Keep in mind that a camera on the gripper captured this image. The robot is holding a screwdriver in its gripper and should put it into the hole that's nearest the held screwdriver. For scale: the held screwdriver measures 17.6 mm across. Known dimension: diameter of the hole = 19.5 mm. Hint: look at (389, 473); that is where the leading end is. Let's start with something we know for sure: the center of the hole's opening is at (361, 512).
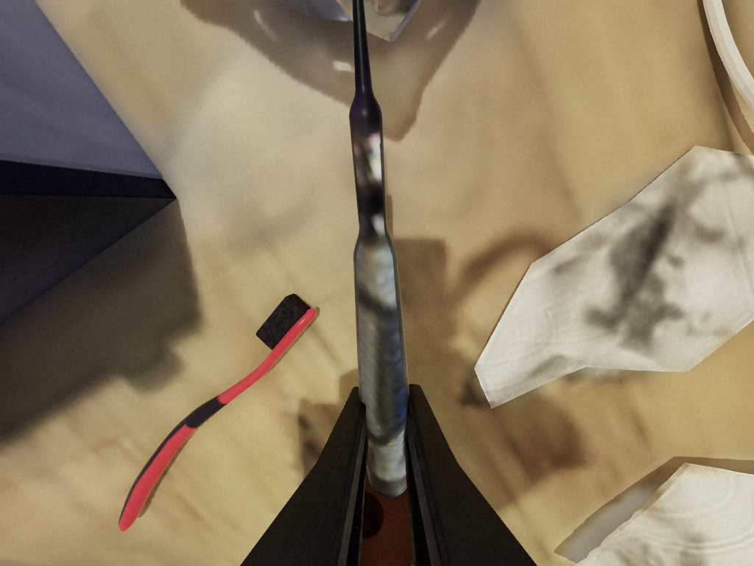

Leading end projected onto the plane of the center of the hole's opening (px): (377, 521)
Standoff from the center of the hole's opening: 26.1 mm
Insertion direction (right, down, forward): [-0.18, 0.95, 0.26]
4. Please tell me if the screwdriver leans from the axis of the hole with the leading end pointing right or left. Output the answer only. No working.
Right
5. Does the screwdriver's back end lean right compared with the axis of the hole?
No
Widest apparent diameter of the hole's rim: 49 px
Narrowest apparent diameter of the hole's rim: 44 px
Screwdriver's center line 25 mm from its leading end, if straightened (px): (402, 422)
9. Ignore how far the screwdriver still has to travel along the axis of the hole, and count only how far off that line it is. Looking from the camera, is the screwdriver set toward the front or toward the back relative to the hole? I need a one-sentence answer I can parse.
It is set toward the front.
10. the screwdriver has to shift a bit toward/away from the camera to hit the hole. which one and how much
away, 0.9 mm
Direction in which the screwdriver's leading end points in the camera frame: [0.06, 0.88, 0.47]
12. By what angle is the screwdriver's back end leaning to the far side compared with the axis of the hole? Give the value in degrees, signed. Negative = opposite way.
-16
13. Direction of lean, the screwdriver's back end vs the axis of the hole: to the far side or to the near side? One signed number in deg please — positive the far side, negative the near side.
-16
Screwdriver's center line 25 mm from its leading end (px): (386, 434)
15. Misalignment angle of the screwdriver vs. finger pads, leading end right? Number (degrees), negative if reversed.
+3
